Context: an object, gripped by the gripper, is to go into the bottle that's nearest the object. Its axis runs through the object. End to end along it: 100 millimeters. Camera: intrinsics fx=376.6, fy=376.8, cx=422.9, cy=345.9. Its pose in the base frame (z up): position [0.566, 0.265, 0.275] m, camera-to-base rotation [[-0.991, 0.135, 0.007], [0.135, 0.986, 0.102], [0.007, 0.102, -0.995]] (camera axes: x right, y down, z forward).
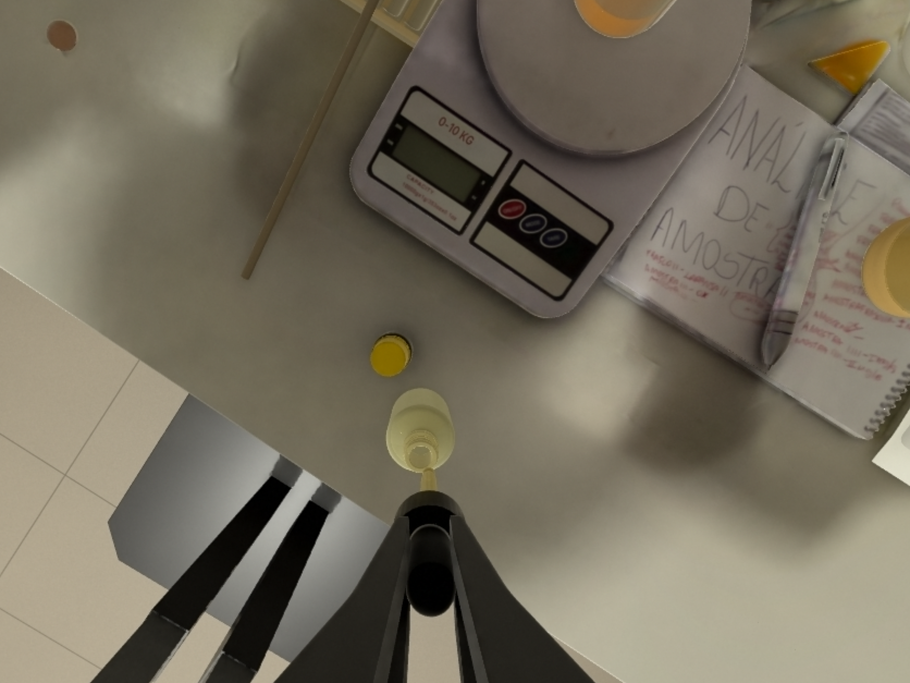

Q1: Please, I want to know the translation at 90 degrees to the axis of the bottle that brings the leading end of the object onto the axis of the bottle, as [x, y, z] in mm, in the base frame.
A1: [3.2, -4.6, 0.0]

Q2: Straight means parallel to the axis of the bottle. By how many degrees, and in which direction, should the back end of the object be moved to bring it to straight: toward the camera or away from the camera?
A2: 8.6°, away from the camera

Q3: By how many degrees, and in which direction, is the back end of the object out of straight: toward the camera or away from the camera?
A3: 8.6°, toward the camera

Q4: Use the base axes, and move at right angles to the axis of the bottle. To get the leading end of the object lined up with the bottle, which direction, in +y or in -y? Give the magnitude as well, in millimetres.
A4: -y, 4.6 mm

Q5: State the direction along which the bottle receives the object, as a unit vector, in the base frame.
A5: [0.00, 0.00, -1.00]

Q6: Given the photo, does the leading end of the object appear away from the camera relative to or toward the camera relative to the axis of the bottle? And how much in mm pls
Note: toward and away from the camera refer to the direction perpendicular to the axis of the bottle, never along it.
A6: away, 4.3 mm

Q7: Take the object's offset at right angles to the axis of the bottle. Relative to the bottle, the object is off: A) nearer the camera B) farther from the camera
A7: B

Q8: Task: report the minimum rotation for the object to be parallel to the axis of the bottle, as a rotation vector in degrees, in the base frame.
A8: [-9, 0, 0]

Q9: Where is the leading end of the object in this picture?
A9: [428, 471]

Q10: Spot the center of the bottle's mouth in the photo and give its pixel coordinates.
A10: [420, 457]

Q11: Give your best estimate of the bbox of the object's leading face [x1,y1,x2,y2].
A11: [422, 466, 434, 477]

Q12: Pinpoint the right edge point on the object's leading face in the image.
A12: [434, 471]

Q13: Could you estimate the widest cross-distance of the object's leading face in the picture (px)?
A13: 12 px

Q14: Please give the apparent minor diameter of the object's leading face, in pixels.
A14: 11 px

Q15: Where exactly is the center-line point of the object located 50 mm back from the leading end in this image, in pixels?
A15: [429, 512]

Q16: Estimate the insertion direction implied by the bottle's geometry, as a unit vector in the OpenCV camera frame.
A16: [-0.01, -0.10, 0.99]

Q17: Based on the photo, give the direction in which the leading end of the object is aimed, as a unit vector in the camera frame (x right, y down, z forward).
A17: [0.01, 0.05, 1.00]

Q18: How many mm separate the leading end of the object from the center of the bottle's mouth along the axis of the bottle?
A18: 7.7 mm

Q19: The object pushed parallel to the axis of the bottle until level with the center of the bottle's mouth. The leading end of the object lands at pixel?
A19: [428, 465]
